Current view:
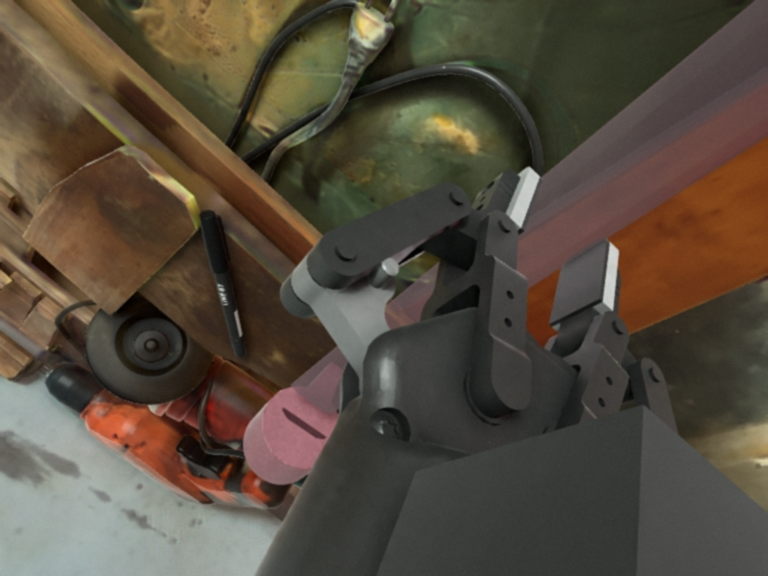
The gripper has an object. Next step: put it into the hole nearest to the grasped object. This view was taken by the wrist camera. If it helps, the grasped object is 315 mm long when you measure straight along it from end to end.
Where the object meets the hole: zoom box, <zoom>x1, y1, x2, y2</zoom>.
<zoom>250, 360, 350, 460</zoom>
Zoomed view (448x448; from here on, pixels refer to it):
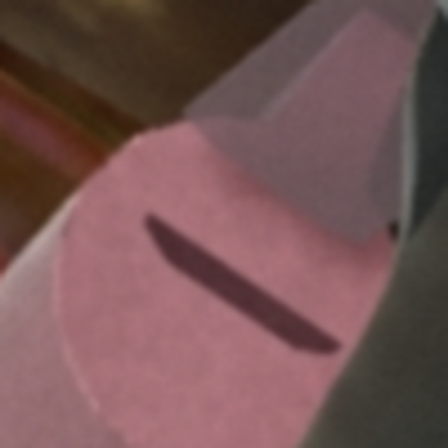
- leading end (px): (270, 180)
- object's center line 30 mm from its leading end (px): (359, 116)
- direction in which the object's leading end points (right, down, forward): [-0.54, 0.47, 0.70]
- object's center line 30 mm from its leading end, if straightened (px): (349, 107)
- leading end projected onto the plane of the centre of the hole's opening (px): (220, 227)
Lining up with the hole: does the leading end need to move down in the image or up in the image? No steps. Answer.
down
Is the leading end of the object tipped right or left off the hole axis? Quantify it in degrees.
left, 3°
